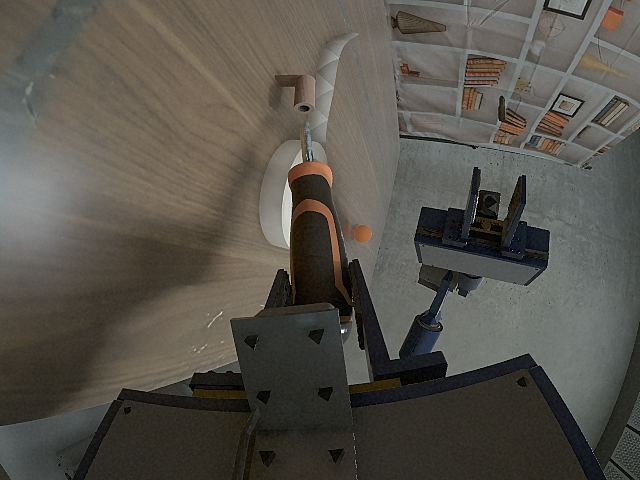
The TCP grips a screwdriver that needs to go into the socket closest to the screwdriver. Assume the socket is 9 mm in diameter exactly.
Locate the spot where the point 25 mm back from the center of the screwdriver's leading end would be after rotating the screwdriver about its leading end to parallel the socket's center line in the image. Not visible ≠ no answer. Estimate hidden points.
(303, 151)
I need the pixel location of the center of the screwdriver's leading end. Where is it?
(304, 124)
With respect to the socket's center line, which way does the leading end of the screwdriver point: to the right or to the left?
Left
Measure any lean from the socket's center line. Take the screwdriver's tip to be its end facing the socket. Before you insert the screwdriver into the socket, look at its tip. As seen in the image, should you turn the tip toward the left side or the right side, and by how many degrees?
The right side, 5.8 degrees
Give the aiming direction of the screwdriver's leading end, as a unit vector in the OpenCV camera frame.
[-0.11, -0.93, 0.35]
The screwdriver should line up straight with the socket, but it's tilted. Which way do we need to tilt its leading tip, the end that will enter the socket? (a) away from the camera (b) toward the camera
b
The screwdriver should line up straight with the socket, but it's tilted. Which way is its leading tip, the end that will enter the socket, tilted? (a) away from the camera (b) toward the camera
a
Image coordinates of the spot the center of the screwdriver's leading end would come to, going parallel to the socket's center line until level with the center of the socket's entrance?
(304, 112)
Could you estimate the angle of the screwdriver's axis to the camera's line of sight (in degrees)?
46.5
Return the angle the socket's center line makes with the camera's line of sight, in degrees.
54.6
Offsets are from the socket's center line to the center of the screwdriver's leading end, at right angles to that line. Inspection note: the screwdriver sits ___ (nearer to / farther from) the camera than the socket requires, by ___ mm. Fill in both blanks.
Farther from, 6.5 mm
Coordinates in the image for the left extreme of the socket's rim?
(298, 108)
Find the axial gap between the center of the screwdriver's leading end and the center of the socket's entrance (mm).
12.2
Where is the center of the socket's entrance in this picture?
(304, 108)
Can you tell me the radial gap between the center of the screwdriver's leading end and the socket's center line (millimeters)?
6.6
